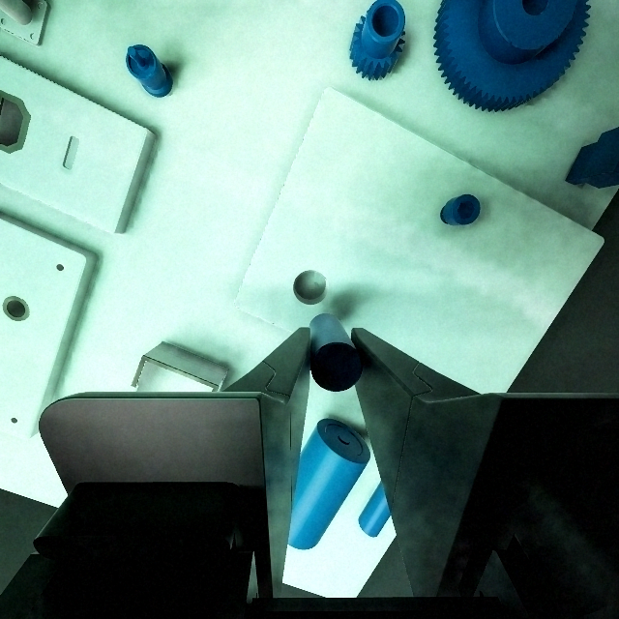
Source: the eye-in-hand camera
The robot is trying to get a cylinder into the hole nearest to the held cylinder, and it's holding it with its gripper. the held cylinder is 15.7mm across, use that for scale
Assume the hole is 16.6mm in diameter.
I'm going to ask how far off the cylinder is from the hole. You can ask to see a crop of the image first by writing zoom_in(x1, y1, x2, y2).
zoom_in(210, 250, 410, 450)
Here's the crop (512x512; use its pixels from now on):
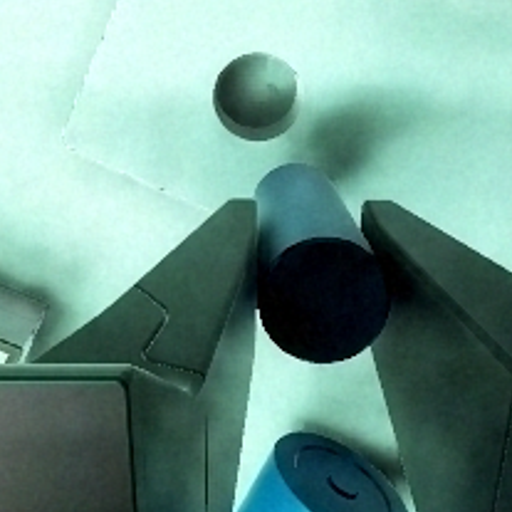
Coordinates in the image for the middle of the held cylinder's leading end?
[295, 205]
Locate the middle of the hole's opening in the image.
[258, 97]
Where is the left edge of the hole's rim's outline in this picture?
[213, 97]
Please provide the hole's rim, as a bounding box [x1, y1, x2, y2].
[213, 52, 302, 140]
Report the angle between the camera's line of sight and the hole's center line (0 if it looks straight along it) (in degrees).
8°
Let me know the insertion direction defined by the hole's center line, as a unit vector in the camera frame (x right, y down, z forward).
[-0.03, -0.21, 0.98]
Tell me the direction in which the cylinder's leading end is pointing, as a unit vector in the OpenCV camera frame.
[-0.02, -0.17, 0.99]
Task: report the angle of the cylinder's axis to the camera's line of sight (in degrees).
14°
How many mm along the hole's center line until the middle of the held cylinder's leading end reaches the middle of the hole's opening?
Unclear from nearly end-on: about 2 to 17 mm. A side view would help.
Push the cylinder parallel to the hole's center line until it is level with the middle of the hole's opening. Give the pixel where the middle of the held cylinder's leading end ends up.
[291, 190]
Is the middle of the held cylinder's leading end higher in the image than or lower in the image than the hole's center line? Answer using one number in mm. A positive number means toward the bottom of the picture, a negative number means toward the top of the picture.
18.2
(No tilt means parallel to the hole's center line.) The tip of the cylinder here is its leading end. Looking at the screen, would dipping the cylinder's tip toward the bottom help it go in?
No
